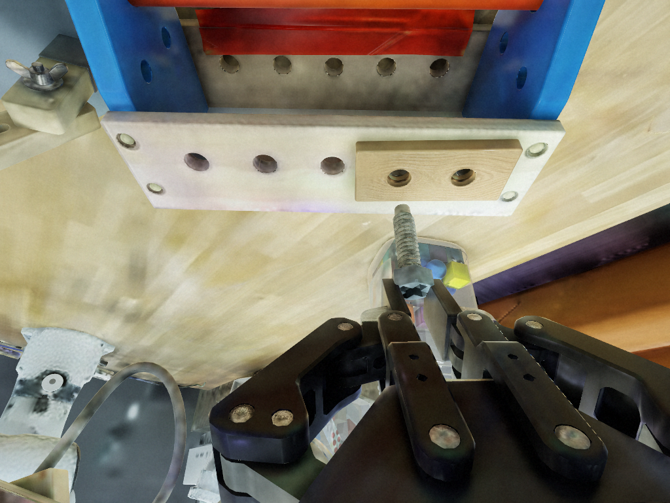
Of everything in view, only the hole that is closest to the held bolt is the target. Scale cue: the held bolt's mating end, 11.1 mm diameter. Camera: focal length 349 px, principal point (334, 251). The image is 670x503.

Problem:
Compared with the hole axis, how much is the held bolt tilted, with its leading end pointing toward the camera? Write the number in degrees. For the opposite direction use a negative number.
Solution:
1
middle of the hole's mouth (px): (399, 178)
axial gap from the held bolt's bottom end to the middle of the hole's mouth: 20.5 mm
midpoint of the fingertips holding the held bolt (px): (409, 297)
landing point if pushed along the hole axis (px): (398, 181)
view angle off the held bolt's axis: 51 degrees
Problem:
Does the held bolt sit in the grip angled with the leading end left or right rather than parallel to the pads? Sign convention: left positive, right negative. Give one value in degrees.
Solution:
0
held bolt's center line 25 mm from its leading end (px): (406, 246)
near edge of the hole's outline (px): (398, 170)
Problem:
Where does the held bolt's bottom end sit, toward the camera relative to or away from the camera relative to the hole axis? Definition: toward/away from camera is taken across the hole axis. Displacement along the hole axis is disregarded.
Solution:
away
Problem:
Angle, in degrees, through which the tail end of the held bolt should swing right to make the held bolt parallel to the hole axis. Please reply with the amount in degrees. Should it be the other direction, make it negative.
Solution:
-1
